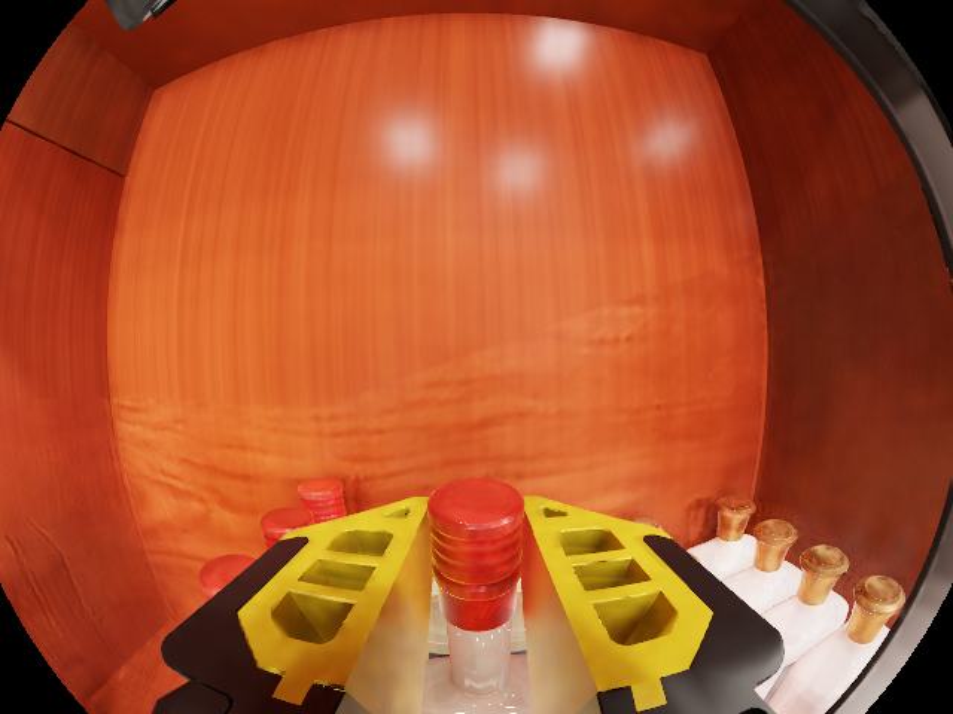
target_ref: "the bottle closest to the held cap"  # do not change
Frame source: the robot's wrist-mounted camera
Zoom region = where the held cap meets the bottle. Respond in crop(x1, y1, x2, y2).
crop(380, 444, 650, 714)
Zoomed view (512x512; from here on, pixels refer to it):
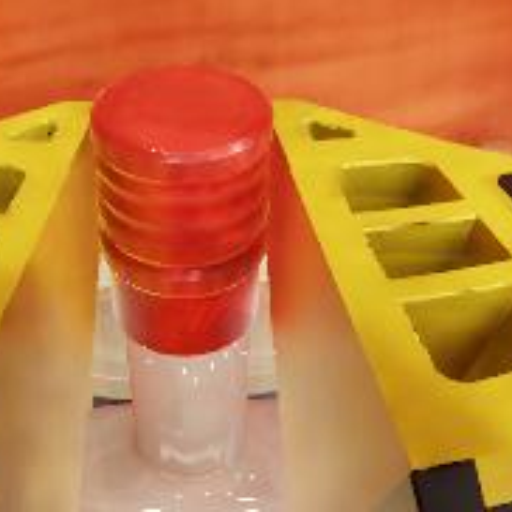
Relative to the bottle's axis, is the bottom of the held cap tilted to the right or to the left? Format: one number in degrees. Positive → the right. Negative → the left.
-0.5
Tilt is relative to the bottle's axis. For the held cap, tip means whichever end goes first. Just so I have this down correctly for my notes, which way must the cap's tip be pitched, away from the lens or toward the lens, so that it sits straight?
Toward
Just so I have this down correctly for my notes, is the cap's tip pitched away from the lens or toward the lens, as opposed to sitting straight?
Away
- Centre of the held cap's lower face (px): (185, 306)
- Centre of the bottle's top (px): (186, 315)
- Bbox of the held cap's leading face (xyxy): [113, 261, 256, 359]
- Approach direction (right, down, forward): [0.03, 1.00, 0.03]
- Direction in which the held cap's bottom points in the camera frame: [0.02, 0.99, 0.15]
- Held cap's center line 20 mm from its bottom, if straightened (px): (181, 198)
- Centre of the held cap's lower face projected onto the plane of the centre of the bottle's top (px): (185, 314)
